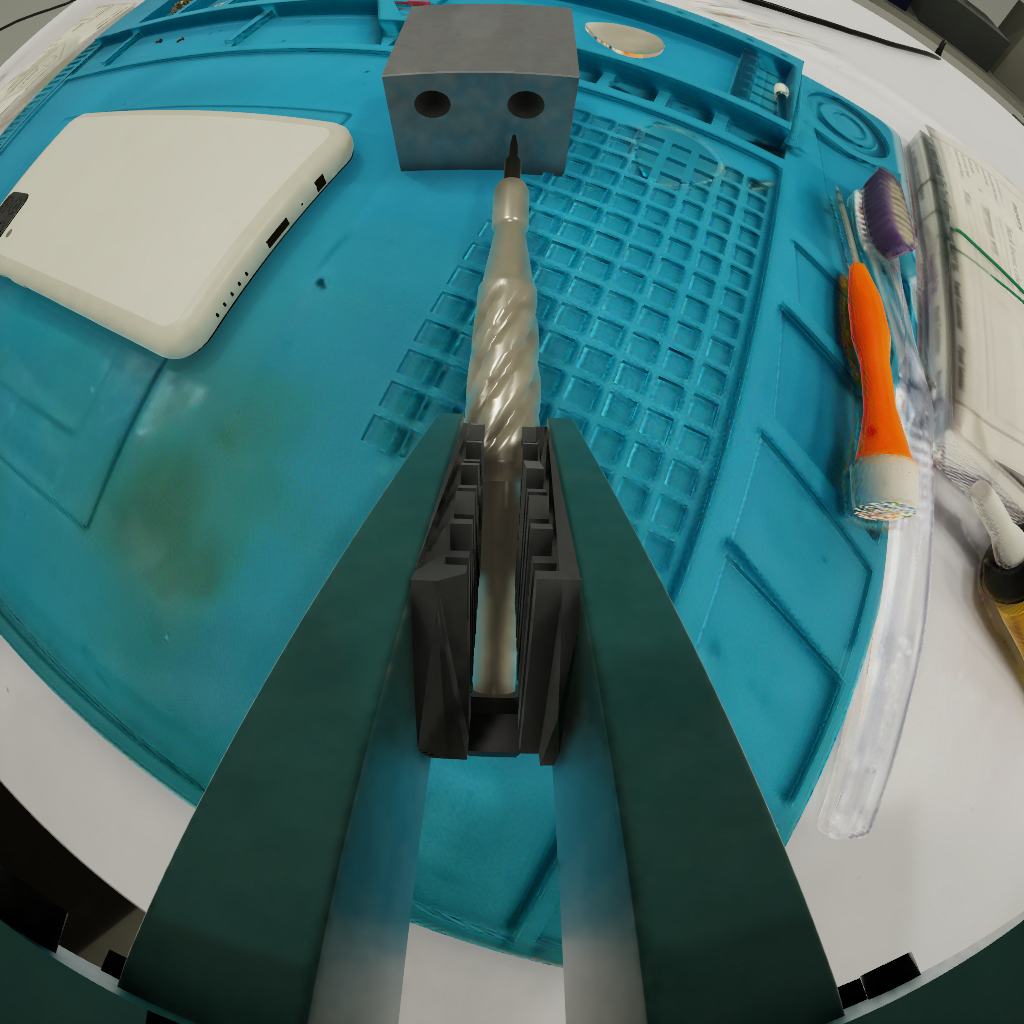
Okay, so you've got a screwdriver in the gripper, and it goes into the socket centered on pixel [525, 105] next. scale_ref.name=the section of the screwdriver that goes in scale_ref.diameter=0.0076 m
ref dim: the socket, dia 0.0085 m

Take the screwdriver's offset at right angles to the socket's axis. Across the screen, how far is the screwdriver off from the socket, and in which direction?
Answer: 2.4 mm to the left

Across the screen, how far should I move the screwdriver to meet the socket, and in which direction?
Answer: 2.4 mm to the right

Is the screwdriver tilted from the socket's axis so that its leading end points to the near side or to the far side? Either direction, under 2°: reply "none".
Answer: near side

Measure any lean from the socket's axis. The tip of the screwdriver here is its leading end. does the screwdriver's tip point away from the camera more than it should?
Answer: no

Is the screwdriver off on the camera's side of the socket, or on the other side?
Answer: the other side
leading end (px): [514, 135]
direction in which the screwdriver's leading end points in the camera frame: [0.03, -0.99, 0.11]
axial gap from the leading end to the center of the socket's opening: 3.0 mm
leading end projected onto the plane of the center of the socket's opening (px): [514, 128]
